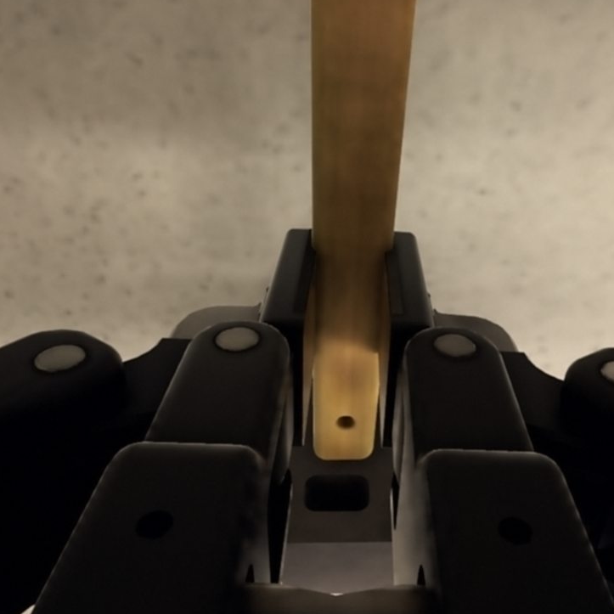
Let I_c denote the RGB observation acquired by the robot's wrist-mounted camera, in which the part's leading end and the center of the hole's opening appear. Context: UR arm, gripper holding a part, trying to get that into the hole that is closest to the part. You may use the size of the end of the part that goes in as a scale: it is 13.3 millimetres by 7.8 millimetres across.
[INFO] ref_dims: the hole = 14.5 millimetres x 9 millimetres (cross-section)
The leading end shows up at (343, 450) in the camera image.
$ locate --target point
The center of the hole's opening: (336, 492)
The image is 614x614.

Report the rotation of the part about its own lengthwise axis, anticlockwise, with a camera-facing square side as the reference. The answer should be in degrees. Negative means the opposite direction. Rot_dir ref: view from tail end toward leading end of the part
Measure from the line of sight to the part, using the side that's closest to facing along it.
3.8
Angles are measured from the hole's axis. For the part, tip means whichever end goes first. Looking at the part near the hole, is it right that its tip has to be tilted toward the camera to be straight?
No
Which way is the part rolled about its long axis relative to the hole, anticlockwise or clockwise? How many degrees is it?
2.2° anticlockwise
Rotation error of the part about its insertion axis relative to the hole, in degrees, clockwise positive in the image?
-2.2
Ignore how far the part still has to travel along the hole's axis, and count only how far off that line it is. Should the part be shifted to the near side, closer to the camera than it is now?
Yes
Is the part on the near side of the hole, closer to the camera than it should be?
No
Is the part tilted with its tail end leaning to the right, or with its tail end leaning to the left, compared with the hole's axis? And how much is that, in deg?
1.3° right
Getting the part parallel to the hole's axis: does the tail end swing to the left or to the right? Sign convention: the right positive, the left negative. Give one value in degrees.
-1.3
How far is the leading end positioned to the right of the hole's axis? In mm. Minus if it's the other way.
1.3
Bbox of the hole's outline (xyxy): [303, 474, 369, 511]
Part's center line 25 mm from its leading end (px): (346, 366)
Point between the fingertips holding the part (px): (350, 279)
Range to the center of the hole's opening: 13.8 cm
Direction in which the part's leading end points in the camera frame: [-0.06, 0.82, 0.57]
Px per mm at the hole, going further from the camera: 4.0
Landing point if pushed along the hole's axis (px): (342, 465)
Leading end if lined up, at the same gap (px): (336, 477)
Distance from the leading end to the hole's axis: 7.1 mm
